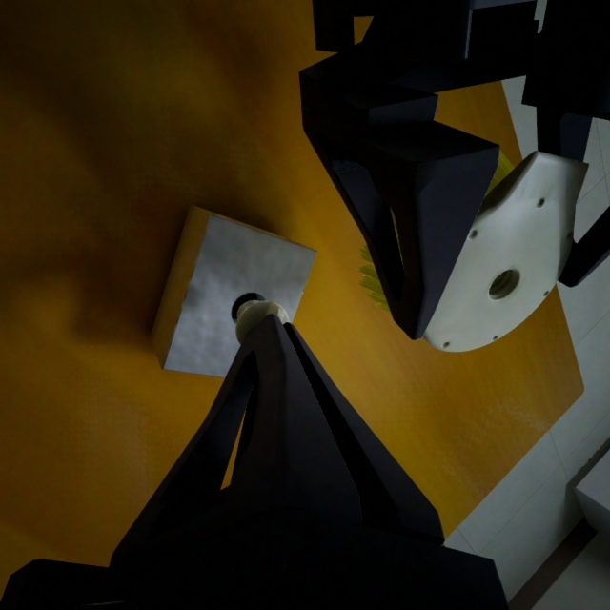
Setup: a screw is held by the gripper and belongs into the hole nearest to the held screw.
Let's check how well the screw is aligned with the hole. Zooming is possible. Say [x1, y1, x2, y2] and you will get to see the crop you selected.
[190, 240, 320, 370]
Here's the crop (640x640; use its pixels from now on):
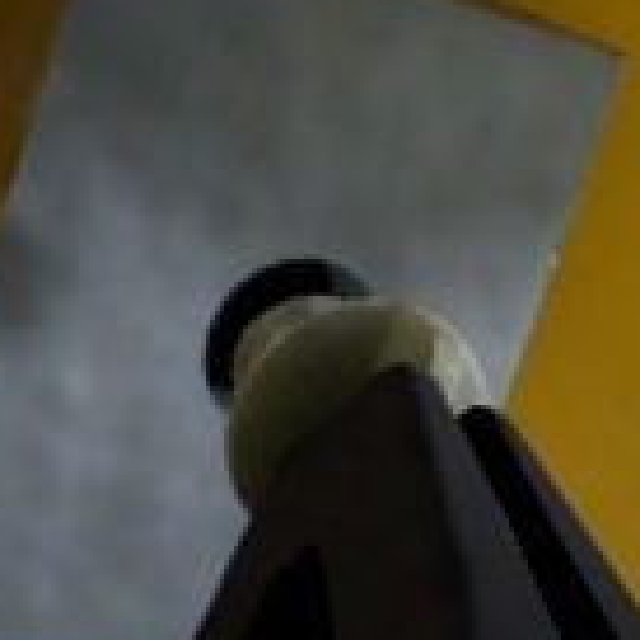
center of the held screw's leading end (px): (300, 359)
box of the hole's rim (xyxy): [203, 257, 384, 440]
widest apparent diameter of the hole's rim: 193 px
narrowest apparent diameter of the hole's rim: 170 px
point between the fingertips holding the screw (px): (394, 431)
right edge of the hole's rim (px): (385, 336)
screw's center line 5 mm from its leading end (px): (319, 382)
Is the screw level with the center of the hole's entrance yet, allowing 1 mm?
no
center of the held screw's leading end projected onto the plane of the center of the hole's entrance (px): (229, 291)
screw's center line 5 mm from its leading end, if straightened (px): (321, 379)
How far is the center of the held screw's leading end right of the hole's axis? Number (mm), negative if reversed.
-5.8
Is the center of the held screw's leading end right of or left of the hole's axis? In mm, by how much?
left, 5.8 mm
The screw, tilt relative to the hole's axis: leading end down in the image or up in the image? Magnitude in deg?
up, 2 degrees
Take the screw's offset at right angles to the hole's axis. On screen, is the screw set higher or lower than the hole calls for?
higher
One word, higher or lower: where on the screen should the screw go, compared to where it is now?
lower
